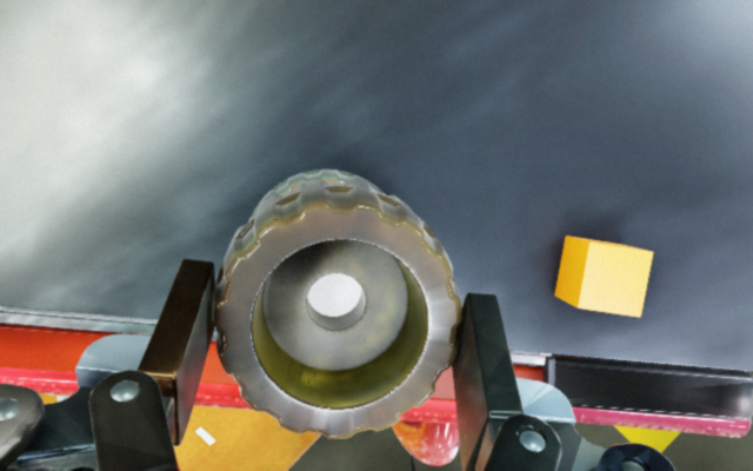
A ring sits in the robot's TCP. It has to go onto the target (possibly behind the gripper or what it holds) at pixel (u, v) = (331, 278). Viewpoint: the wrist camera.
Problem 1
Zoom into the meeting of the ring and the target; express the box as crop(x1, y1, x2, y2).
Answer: crop(160, 131, 500, 471)
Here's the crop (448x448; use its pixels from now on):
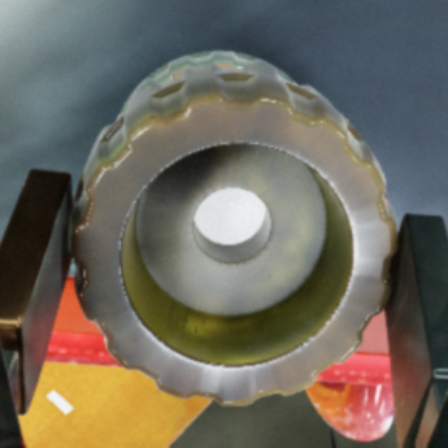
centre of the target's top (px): (225, 194)
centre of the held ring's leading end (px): (229, 208)
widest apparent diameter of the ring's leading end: 293 px
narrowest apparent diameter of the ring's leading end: 280 px
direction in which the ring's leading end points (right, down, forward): [-0.11, -0.19, 0.97]
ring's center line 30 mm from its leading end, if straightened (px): (238, 241)
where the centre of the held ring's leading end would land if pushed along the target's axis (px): (228, 205)

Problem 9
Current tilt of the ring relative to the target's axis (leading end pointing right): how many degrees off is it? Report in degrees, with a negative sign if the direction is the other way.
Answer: 0

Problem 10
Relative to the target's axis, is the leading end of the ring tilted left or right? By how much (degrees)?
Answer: 0°

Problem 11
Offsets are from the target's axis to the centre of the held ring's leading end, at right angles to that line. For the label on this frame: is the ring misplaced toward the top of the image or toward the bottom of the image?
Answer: Bottom

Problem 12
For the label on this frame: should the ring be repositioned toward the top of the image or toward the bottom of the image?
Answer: Top

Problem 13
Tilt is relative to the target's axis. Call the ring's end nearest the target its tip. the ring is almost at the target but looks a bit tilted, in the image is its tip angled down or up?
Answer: its tip is angled up.

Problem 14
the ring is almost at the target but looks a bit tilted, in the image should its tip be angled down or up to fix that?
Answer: its tip should be angled down.
